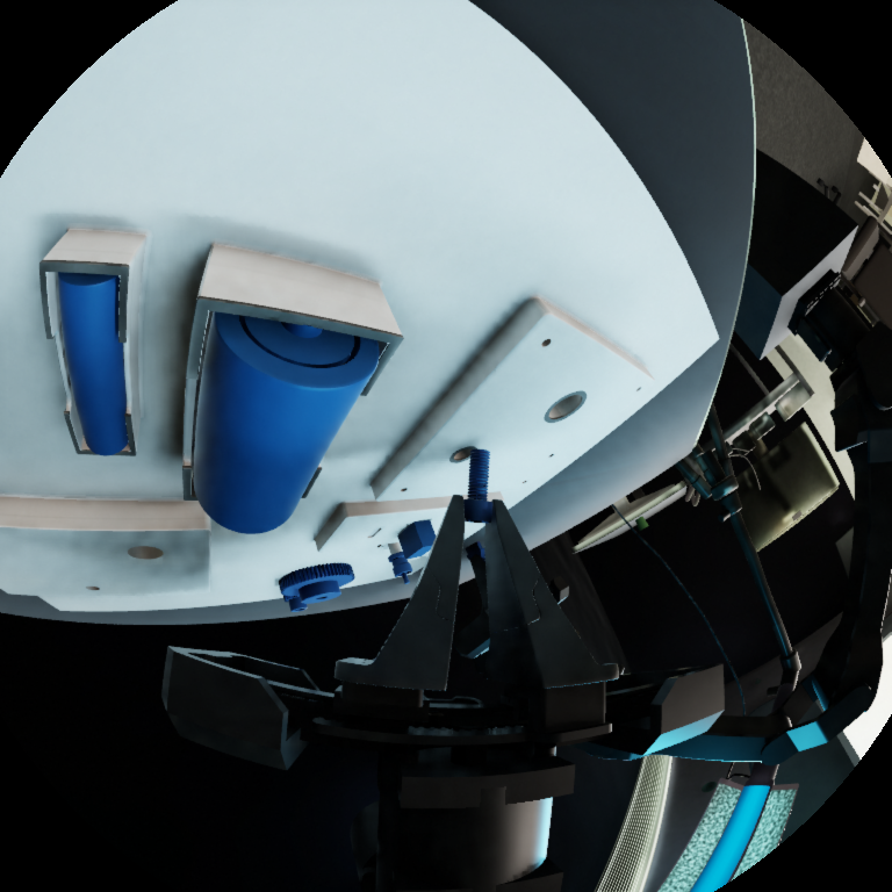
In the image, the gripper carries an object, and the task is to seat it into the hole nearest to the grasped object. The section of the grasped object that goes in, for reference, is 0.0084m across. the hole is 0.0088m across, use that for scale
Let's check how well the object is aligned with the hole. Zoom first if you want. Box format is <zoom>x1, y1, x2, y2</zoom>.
<zoom>420, 400, 550, 530</zoom>
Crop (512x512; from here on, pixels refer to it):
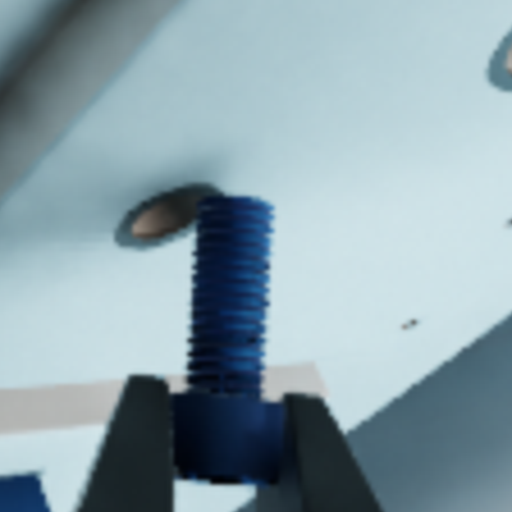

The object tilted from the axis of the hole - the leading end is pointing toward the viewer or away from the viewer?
toward

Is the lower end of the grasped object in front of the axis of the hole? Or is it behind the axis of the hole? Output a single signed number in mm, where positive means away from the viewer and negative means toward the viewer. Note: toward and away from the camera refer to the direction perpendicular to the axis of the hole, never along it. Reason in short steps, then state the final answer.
Leading end at [236, 205], hole at [169, 217]
Gap along the axis ≈ 4.0 mm
Pushed straight in, it lands at [220, 173]
Its miss has a component of 18.4 px toward the viewer
Scale that way ≈ 3.92 px/mm
Offset = 18.4 / 3.92 = 4.7 mm
Answer: -4.7
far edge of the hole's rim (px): [177, 232]
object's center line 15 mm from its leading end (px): [225, 349]
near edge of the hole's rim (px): [161, 202]
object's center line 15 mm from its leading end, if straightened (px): [296, 330]
